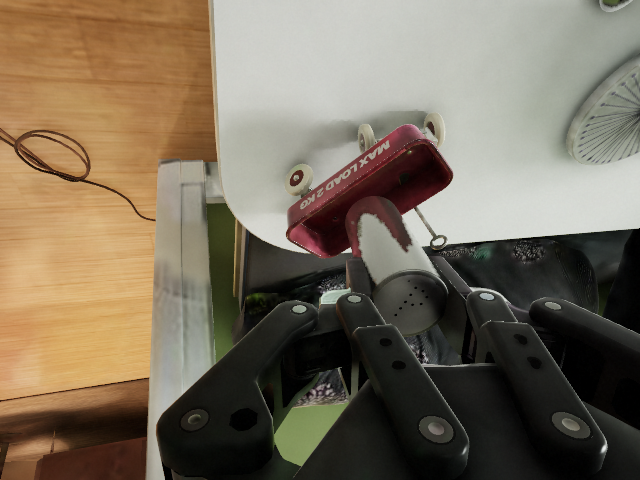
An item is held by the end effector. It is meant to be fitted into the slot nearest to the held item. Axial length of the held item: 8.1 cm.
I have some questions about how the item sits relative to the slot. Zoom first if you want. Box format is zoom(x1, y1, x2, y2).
zoom(110, 10, 500, 400)
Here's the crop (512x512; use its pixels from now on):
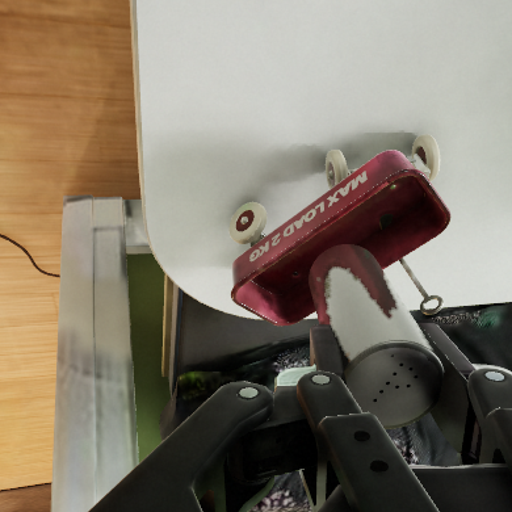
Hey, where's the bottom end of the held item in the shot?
(344, 277)
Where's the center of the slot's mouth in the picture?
(339, 260)
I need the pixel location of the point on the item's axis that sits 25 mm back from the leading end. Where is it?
(355, 302)
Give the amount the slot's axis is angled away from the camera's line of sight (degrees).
52
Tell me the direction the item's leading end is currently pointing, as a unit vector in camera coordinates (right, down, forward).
[-0.05, -0.44, 0.90]
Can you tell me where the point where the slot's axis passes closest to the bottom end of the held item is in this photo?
(346, 279)
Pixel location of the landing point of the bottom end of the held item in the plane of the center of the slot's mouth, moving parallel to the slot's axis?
(336, 258)
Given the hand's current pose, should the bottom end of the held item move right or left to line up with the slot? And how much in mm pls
1 mm right
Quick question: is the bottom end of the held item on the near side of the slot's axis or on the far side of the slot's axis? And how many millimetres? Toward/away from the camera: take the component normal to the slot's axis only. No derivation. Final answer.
2 mm to the near side
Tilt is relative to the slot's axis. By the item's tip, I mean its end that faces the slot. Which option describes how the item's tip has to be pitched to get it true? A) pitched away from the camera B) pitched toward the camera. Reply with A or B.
B
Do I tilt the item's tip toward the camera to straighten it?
Yes.
